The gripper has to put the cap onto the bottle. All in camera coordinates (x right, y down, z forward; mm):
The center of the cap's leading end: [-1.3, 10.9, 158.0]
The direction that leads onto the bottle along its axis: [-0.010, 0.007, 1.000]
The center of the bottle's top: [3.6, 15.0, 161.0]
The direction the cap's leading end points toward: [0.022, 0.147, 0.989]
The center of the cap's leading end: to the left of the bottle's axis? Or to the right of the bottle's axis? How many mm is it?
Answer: left, 5.0 mm
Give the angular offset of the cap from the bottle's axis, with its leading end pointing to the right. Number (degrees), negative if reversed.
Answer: 2
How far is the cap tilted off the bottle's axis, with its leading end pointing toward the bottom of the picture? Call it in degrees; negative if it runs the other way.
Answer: 8
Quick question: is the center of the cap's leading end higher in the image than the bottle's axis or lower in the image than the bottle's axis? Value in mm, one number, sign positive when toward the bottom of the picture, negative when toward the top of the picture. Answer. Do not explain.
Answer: -4.1
